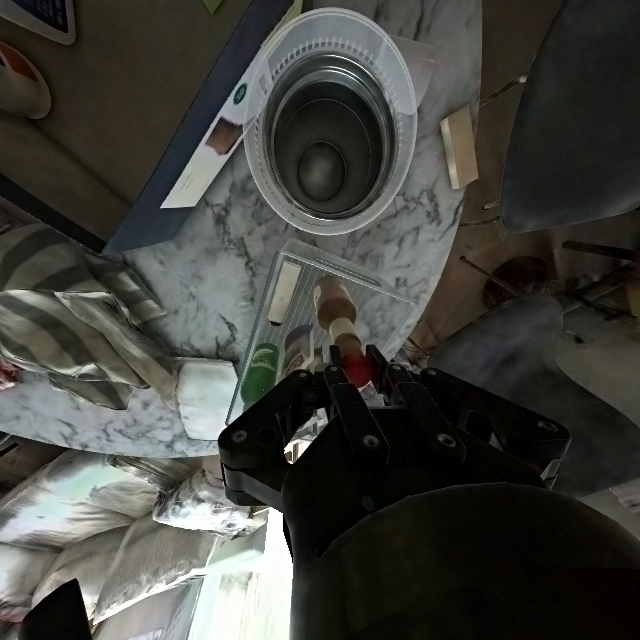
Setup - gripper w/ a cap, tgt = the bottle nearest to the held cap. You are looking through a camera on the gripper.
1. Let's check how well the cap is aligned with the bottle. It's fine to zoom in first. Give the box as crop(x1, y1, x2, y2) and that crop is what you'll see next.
crop(300, 290, 400, 390)
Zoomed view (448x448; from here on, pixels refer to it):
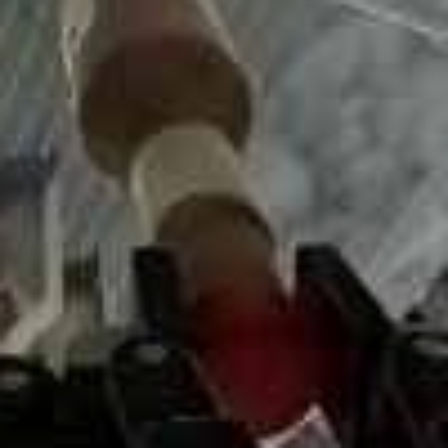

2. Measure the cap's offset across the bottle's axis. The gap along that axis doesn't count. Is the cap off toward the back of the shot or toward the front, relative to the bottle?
Toward the front

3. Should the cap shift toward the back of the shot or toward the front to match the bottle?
Toward the back
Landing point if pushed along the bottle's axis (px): (221, 288)
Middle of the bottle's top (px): (232, 314)
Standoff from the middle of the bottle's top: 15 mm
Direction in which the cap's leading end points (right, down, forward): [-0.02, -0.45, 0.89]
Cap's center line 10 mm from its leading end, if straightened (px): (249, 379)
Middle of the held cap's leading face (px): (237, 339)
